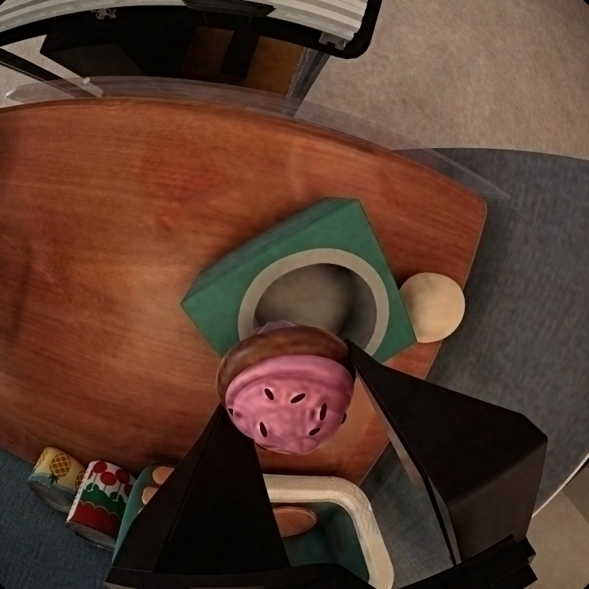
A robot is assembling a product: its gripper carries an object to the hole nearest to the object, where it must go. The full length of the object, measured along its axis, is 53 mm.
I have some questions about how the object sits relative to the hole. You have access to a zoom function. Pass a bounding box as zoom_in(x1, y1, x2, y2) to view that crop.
zoom_in(100, 180, 440, 520)
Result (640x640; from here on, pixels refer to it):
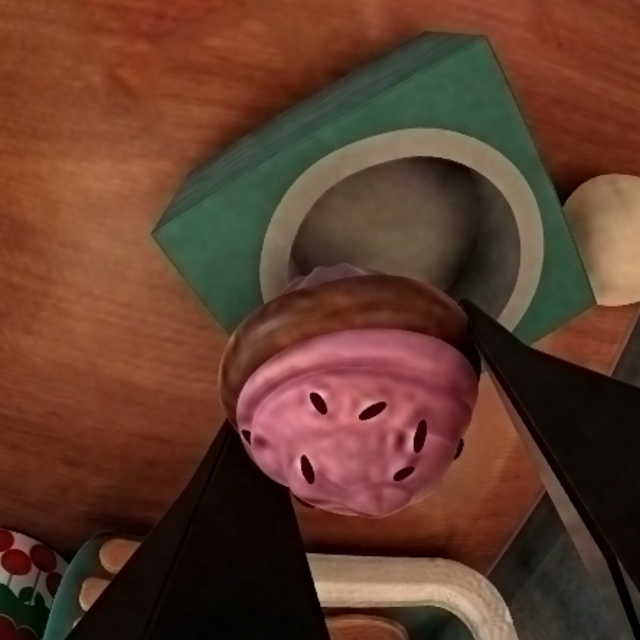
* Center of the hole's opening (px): (409, 272)
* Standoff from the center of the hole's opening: 4.5 mm
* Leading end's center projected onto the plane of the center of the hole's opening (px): (335, 298)
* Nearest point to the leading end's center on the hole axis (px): (413, 280)
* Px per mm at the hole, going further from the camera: 3.7
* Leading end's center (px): (337, 308)

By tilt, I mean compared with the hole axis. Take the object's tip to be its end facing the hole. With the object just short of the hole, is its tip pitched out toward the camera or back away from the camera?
Out toward the camera
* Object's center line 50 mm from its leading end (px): (376, 499)
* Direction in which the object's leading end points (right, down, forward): [-0.17, -0.51, 0.85]
